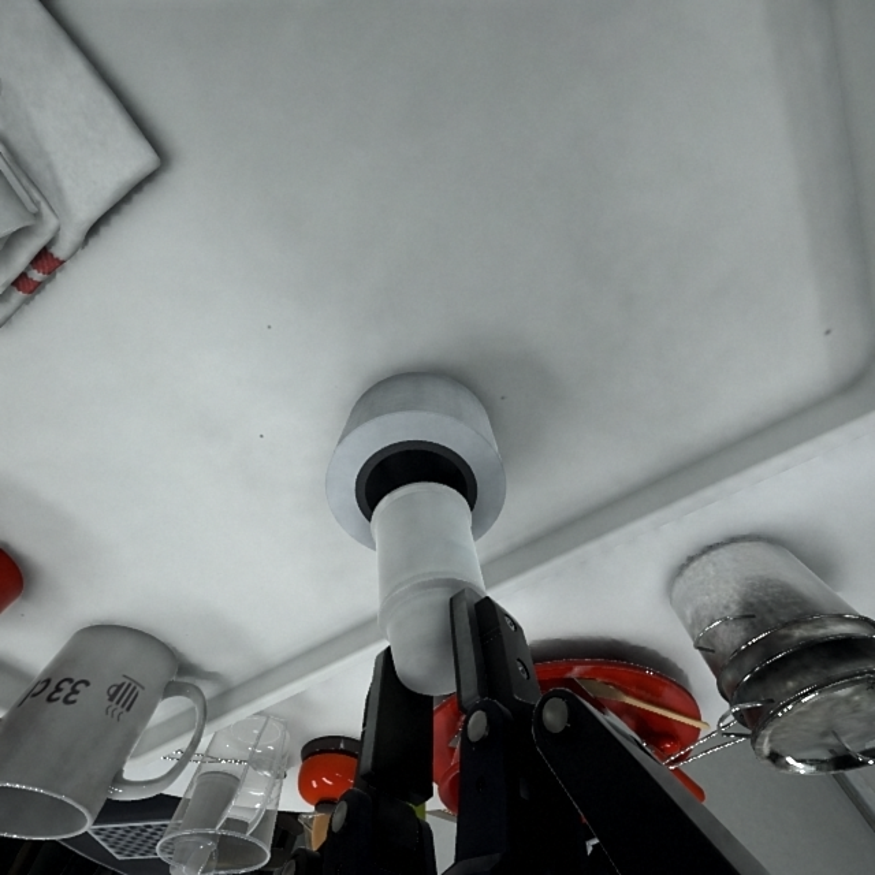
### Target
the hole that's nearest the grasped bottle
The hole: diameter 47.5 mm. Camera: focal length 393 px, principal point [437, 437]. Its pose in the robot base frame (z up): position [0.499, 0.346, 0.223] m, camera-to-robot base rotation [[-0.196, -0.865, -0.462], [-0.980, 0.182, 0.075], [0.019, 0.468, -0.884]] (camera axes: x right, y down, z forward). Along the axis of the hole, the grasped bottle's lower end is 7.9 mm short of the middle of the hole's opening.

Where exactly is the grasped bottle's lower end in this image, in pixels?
[421, 522]
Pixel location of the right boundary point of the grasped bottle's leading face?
[470, 519]
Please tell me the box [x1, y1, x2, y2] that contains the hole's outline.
[364, 449, 467, 533]
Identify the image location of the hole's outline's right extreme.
[467, 495]
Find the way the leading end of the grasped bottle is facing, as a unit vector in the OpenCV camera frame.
[-0.13, -0.49, 0.86]
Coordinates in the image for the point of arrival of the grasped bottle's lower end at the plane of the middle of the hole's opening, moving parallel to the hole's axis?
[421, 511]
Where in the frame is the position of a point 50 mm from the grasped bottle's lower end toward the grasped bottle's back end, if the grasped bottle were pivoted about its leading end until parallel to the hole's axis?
[419, 617]
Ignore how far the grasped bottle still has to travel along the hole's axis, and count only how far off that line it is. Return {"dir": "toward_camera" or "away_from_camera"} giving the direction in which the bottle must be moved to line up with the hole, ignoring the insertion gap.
{"dir": "toward_camera"}
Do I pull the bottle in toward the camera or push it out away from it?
Pull it in toward the camera, 10.2 mm.
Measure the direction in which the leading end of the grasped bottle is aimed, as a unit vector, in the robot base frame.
[0.05, 0.10, -0.99]
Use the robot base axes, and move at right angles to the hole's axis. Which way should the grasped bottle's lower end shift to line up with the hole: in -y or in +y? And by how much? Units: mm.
+y, 0.3 mm
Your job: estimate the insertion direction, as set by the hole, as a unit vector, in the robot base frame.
[0.00, 0.00, -1.00]
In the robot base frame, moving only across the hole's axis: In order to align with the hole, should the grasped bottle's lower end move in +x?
yes
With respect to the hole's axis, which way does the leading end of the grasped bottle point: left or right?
left
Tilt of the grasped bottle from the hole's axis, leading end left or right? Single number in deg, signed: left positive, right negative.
6
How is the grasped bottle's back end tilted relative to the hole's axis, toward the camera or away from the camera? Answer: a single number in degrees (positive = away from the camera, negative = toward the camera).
1
